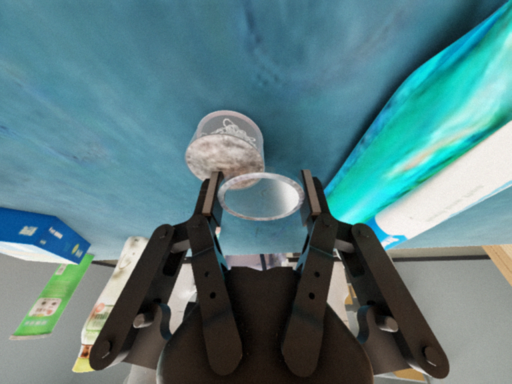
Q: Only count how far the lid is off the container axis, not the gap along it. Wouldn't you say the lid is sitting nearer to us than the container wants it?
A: No
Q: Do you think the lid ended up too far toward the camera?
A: No
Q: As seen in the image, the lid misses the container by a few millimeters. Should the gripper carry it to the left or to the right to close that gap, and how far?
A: To the left, 27.6 mm
